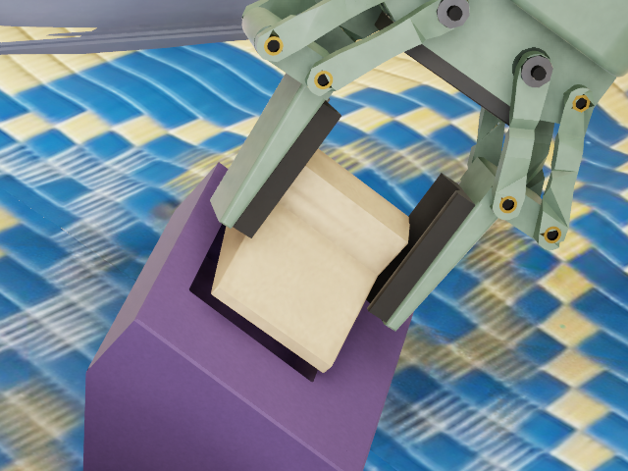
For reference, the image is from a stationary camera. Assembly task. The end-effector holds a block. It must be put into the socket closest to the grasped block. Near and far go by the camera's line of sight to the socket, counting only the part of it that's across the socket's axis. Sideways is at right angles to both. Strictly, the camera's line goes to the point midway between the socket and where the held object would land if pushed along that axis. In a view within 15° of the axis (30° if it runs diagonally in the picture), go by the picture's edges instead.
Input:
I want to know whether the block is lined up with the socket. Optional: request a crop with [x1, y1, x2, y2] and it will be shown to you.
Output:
[80, 151, 400, 471]
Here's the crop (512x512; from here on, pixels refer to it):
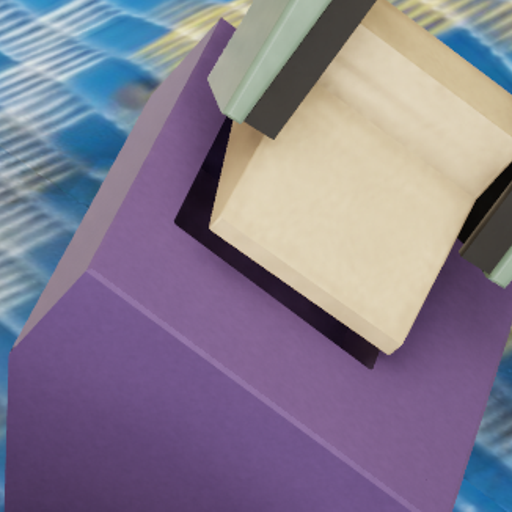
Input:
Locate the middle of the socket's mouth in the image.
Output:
(304,226)
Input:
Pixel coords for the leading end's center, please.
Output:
(313,219)
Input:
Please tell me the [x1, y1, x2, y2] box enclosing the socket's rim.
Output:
[172, 88, 425, 371]
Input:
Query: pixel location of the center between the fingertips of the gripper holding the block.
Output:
(351,191)
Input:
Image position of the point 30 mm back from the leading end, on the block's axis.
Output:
(406,136)
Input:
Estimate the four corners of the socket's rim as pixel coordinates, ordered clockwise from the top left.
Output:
(240,88), (425,229), (372,371), (172,222)
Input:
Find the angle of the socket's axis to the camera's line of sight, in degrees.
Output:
53.9°
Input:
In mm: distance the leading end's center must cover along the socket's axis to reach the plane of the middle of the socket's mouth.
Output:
3 mm
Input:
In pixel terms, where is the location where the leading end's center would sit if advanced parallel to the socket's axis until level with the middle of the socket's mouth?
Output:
(305,227)
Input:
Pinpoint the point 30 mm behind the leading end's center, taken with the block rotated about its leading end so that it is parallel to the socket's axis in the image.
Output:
(397,134)
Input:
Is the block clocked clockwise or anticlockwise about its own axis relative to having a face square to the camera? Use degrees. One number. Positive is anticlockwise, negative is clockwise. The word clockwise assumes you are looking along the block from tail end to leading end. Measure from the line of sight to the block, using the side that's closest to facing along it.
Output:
22.6
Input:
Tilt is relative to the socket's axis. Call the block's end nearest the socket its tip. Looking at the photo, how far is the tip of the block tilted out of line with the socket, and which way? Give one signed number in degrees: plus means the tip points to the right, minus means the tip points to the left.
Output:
-3.0°
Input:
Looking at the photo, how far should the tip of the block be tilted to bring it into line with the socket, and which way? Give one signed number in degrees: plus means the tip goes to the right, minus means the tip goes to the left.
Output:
3.0°
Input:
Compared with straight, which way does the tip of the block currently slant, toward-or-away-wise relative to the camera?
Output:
Toward the camera
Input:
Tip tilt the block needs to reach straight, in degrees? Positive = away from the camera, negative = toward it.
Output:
+3.4°
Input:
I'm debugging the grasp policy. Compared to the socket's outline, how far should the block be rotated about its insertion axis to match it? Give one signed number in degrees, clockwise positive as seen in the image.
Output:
7.9°
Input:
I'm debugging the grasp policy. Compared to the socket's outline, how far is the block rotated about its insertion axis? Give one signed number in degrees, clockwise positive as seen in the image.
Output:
-7.9°
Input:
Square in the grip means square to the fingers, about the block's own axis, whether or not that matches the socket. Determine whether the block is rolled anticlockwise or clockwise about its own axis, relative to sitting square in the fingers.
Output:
clockwise
